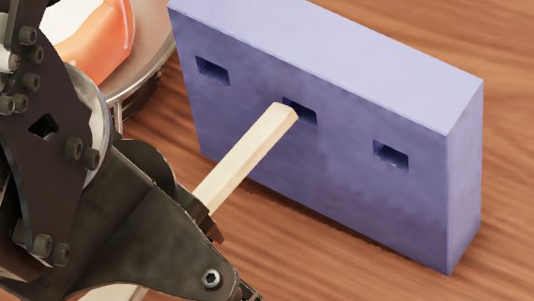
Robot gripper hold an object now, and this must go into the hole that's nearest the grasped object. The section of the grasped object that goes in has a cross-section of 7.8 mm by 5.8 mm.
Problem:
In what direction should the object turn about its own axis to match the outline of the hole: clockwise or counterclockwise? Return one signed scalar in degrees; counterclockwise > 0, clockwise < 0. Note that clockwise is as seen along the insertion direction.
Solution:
-14
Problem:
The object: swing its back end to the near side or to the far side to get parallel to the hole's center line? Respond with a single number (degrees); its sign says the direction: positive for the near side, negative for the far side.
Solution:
11
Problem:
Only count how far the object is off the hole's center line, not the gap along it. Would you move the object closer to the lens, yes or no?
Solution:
No
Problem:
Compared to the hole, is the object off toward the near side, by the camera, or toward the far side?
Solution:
Toward the near side, 2.6 mm.
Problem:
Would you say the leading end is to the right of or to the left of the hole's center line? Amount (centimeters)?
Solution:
0.38 cm left
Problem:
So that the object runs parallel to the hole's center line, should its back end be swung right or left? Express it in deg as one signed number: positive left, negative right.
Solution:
-6
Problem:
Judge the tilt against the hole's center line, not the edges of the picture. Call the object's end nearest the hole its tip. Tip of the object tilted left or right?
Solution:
Right
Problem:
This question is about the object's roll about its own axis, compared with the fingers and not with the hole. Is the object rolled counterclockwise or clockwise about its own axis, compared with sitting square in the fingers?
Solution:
counterclockwise
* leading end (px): [288, 107]
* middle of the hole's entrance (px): [299, 112]
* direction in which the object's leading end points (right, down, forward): [0.66, -0.73, 0.20]
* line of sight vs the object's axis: 76 degrees
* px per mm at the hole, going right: 3.2
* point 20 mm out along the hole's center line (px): [265, 160]
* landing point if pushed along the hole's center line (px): [291, 102]
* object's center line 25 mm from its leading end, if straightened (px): [245, 168]
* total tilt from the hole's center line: 13 degrees
